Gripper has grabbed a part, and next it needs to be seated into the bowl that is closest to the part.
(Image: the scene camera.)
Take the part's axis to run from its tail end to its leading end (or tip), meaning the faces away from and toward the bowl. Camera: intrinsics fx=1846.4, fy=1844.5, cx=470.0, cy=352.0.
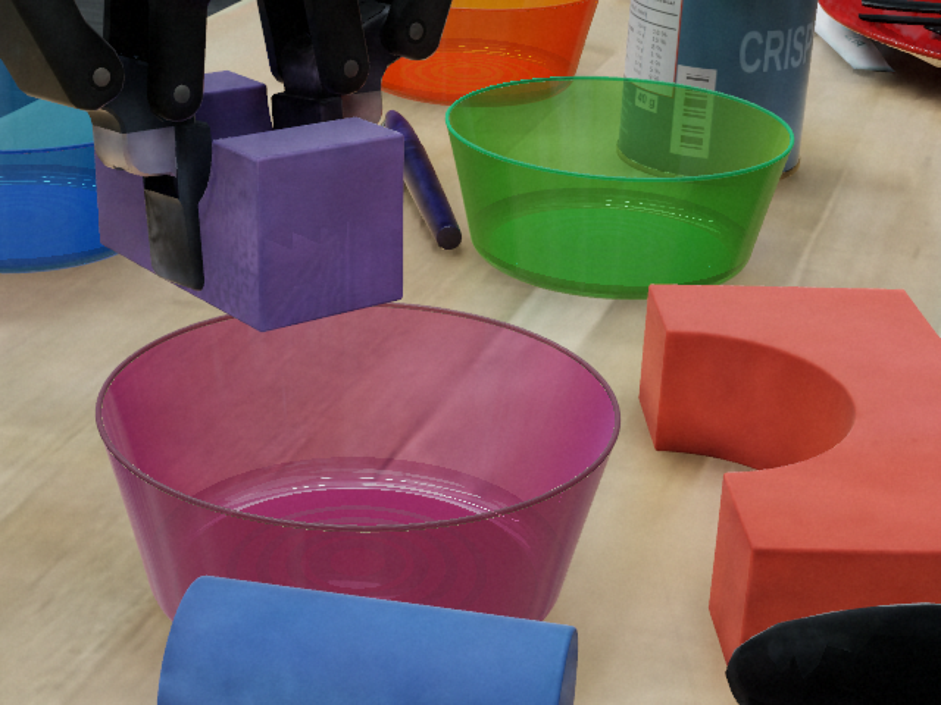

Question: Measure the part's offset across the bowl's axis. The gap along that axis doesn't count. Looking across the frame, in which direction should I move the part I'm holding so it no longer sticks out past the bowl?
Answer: To the right.

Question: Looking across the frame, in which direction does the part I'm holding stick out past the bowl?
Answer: To the left.

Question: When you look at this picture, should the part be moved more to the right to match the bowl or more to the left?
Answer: right

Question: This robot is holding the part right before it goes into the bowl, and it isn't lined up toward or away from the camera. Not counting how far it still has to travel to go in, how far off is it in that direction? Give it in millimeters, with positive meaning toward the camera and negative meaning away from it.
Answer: -20 mm

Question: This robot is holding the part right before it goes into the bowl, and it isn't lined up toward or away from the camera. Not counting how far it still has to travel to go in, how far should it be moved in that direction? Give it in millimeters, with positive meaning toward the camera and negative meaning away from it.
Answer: +20 mm

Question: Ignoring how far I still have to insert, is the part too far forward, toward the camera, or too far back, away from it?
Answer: It's too far back.

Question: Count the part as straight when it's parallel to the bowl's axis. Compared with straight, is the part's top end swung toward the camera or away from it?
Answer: The top end is swung away from the camera.

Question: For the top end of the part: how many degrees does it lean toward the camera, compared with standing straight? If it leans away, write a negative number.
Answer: -3°

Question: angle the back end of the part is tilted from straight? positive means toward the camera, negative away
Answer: -3°
